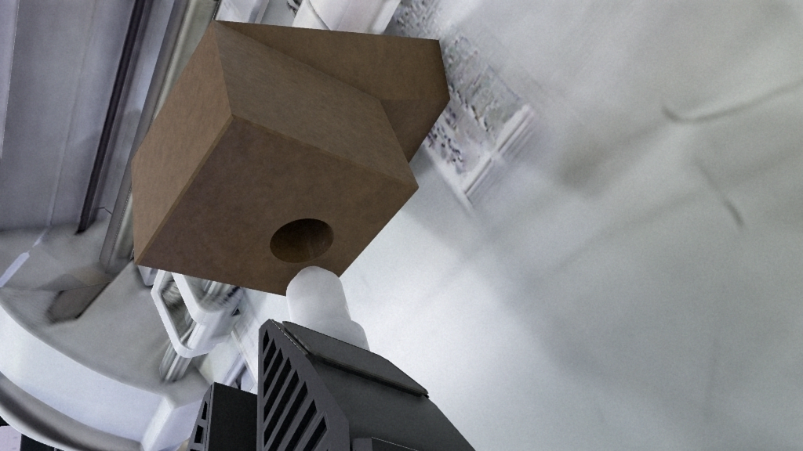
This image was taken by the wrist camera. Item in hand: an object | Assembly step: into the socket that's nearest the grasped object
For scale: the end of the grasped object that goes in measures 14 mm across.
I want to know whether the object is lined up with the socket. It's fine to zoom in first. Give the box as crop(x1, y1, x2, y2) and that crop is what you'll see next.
crop(230, 190, 400, 360)
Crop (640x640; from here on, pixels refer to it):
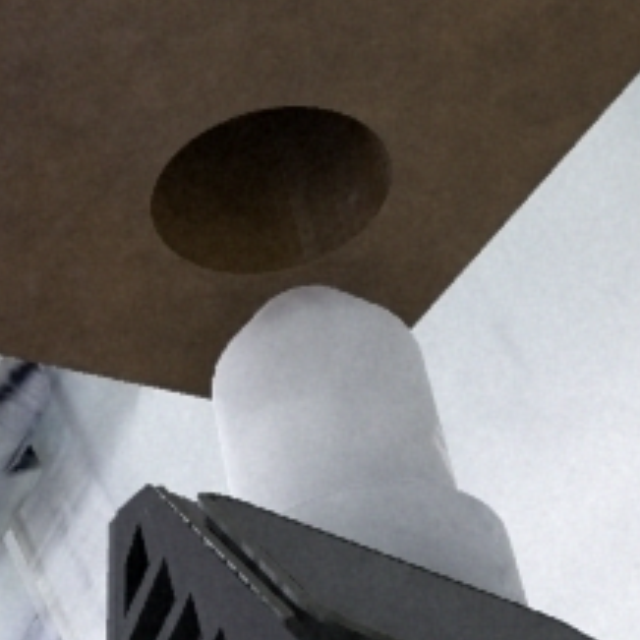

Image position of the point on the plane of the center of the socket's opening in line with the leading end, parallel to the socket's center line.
(288, 254)

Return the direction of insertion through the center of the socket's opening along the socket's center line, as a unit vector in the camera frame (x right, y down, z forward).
[-0.29, -0.71, 0.64]

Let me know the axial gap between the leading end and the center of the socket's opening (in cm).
0.5 cm

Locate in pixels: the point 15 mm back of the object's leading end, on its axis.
(344, 491)

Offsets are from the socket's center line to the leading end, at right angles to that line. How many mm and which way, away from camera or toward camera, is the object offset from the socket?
7 mm away from the camera.

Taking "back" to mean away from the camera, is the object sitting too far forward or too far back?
too far back

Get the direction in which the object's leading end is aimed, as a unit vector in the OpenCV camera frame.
[-0.26, -0.70, 0.66]

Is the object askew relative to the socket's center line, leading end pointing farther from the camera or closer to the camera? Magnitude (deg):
farther, 1 degree

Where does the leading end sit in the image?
(303, 314)

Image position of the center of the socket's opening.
(272, 192)

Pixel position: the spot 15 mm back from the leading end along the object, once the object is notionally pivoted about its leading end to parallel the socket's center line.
(350, 493)
